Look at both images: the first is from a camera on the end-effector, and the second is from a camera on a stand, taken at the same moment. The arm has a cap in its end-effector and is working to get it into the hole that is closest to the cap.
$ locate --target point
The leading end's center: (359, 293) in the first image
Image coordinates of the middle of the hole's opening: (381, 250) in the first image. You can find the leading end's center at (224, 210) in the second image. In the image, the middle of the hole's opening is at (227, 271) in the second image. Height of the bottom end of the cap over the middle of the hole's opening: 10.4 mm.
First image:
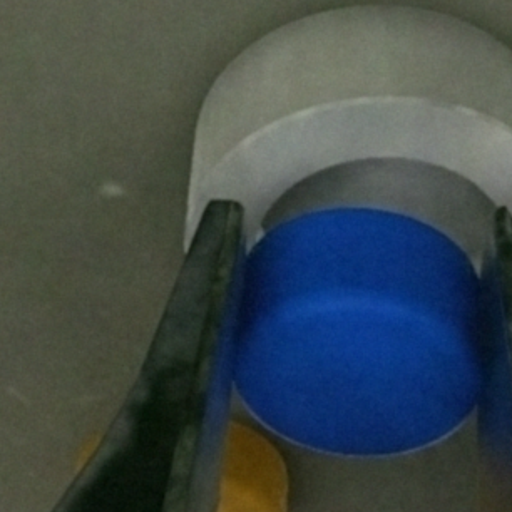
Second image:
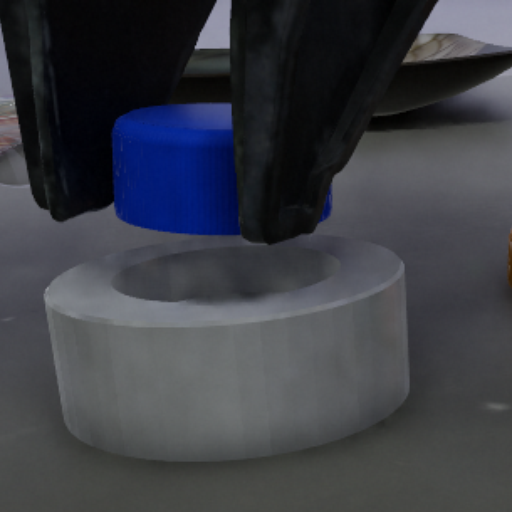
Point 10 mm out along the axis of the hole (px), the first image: (386, 311)
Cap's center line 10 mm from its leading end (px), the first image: (356, 362)
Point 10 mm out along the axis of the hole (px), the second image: (220, 206)
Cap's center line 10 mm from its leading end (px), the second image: (222, 140)
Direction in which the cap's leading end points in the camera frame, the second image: [-0.03, 0.93, 0.37]
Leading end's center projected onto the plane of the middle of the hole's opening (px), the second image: (231, 279)
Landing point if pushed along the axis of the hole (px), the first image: (355, 230)
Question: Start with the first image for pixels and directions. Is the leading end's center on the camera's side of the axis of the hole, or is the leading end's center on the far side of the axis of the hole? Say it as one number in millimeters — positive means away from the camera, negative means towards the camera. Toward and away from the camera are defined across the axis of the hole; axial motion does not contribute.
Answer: -4.2
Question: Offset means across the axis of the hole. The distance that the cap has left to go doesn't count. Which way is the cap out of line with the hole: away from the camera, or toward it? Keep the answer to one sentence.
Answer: It is out of line toward the camera.
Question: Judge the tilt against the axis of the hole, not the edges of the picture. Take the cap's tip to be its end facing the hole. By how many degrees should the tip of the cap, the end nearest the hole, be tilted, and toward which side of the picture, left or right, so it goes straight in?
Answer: 4.4° to the left
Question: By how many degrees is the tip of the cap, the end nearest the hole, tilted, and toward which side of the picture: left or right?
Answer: 4.4° to the right
